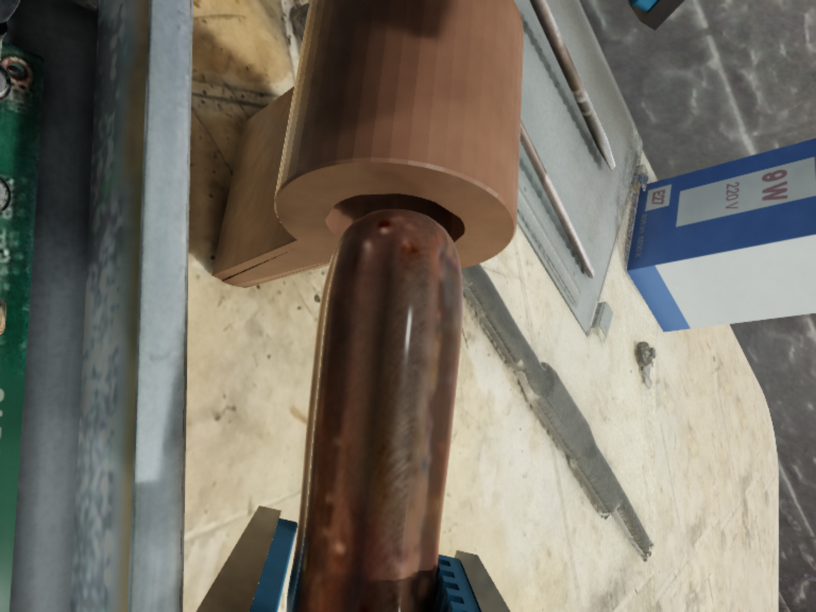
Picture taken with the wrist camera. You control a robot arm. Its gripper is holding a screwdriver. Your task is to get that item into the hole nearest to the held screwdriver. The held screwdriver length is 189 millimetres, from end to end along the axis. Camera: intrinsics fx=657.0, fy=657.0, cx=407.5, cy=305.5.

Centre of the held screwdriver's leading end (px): (400, 219)
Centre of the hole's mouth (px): (394, 226)
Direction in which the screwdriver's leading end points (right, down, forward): [0.09, -0.94, 0.32]
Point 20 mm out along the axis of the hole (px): (385, 316)
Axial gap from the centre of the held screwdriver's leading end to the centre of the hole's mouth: 6.0 mm
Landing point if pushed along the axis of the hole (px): (403, 190)
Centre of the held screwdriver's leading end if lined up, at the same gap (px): (392, 253)
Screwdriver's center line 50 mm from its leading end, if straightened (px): (371, 499)

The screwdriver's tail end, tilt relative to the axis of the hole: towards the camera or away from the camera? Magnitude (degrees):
Away, 1 degree

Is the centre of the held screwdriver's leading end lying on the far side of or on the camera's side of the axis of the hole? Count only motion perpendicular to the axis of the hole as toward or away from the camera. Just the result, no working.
Camera's side

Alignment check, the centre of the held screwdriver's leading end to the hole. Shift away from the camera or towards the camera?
Away
